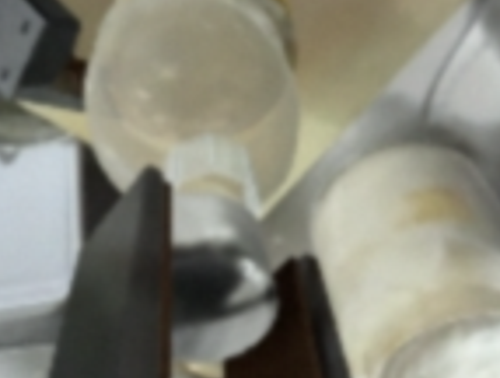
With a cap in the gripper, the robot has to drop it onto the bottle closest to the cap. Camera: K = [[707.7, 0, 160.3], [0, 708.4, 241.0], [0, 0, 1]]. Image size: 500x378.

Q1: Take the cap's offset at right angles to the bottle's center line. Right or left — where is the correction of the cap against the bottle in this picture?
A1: Right
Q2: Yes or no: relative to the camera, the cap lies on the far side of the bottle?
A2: No
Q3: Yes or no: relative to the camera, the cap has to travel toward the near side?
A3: No
